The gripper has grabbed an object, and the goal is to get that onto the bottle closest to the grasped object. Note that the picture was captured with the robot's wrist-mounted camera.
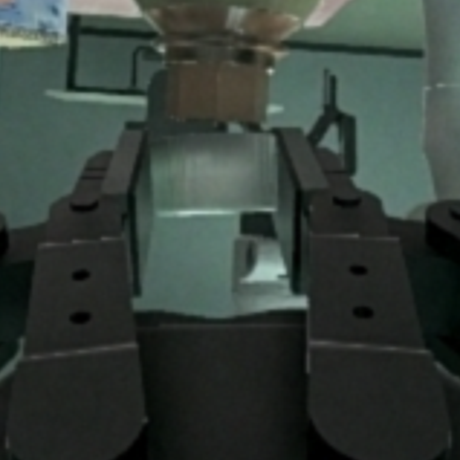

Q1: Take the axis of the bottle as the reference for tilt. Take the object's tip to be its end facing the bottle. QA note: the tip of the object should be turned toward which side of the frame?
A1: Right

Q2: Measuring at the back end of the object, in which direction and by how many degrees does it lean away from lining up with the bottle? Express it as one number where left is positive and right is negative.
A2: -6°

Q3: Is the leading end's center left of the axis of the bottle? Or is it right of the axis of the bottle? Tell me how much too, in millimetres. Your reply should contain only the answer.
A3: Left, 0.3 mm

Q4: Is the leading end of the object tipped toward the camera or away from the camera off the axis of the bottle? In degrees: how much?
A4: Away, 7 deg

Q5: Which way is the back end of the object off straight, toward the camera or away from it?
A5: Toward the camera, by 7°.

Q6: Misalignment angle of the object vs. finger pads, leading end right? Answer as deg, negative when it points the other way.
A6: -1
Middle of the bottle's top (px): x=215, y=121
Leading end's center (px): x=213, y=140
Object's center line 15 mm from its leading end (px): x=216, y=206
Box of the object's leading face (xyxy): [150, 131, 276, 147]
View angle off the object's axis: 84 deg
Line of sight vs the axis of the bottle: 89 deg
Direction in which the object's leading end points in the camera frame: [-0.04, -0.98, 0.18]
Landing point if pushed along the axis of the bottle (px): x=214, y=120
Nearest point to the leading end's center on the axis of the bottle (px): x=214, y=140
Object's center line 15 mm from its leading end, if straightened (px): x=208, y=206
